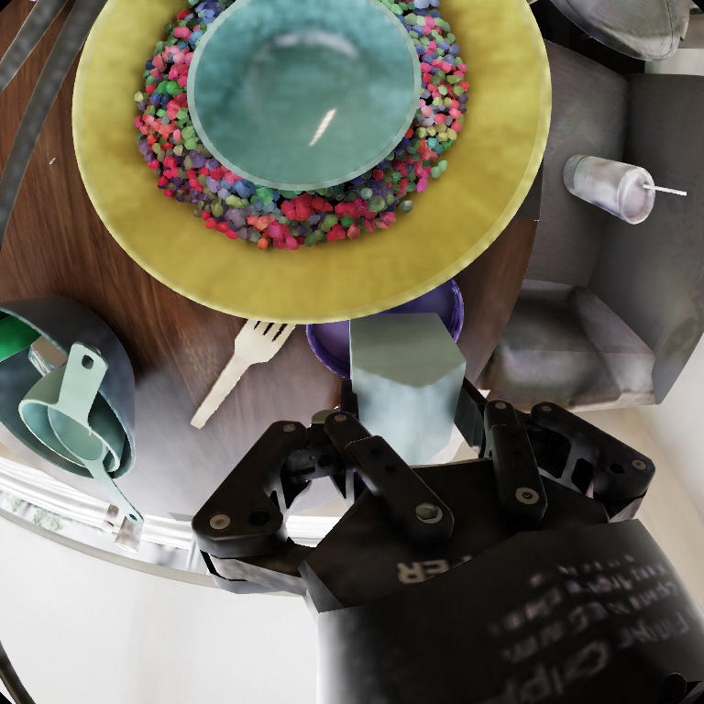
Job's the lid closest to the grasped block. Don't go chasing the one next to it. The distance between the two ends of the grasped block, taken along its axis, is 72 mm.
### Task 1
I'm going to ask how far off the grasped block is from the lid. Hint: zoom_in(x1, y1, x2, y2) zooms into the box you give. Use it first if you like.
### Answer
zoom_in(180, 200, 530, 550)
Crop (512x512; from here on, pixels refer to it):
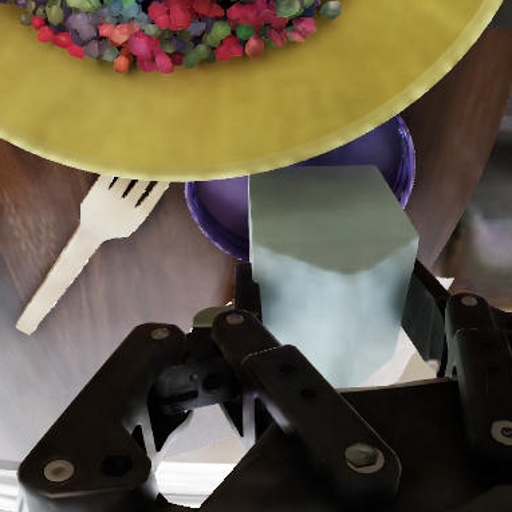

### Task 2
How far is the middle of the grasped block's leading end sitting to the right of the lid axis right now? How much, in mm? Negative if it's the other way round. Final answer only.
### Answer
0

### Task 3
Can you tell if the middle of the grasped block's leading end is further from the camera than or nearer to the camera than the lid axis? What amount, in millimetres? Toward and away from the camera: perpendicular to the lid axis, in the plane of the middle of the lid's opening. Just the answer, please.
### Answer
Further, 17 mm

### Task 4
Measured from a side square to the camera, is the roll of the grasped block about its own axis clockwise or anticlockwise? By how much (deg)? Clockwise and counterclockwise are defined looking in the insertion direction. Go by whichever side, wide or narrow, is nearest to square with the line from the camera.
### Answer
Clockwise, 16°

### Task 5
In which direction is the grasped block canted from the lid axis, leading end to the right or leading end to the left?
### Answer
Left

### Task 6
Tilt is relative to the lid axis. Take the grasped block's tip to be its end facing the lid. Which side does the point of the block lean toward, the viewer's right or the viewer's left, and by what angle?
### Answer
The viewer's left, 2°

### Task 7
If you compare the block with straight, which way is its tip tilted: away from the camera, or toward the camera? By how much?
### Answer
Away from the camera, 7 degrees

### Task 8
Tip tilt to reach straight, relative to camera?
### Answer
7° toward the camera.

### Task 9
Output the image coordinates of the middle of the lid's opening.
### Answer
[302, 183]

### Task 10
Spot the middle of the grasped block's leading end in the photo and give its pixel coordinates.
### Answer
[310, 222]

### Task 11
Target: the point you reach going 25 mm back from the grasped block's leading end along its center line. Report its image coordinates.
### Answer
[319, 256]

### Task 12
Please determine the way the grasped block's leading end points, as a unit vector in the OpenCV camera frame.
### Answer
[-0.04, -0.49, 0.87]

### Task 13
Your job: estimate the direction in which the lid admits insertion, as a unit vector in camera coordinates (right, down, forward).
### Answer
[-0.03, -0.60, 0.80]

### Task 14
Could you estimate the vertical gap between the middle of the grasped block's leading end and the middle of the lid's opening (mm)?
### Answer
5 mm

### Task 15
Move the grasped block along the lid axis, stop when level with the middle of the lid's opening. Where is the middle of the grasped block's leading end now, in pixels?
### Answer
[309, 216]
